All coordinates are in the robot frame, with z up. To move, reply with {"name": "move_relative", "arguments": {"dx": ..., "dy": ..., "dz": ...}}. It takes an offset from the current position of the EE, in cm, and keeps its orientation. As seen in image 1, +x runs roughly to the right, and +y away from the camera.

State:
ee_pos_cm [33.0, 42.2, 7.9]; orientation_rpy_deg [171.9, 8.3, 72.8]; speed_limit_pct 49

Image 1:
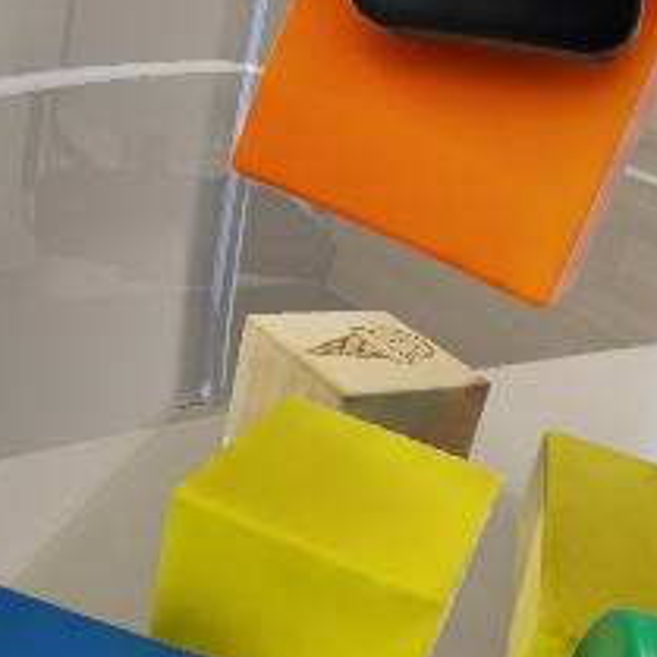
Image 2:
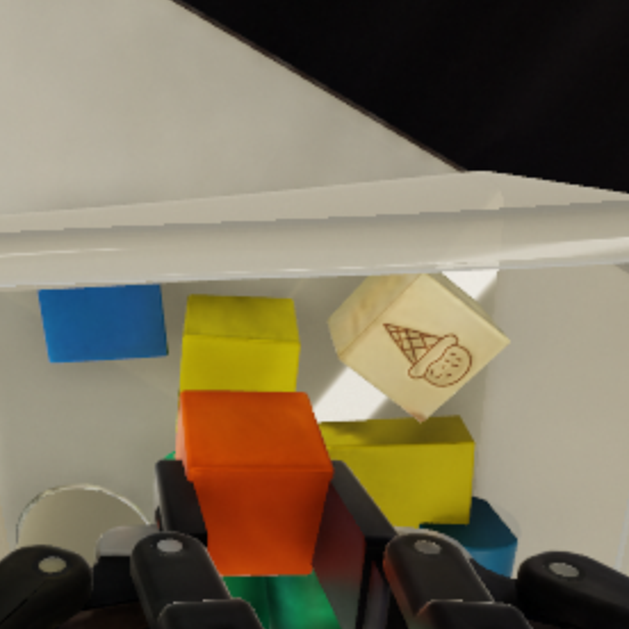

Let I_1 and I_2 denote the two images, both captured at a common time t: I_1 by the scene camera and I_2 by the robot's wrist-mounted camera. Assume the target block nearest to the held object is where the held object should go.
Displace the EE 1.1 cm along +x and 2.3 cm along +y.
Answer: {"name": "move_relative", "arguments": {"dx": 1.1, "dy": 2.3, "dz": 0.0}}
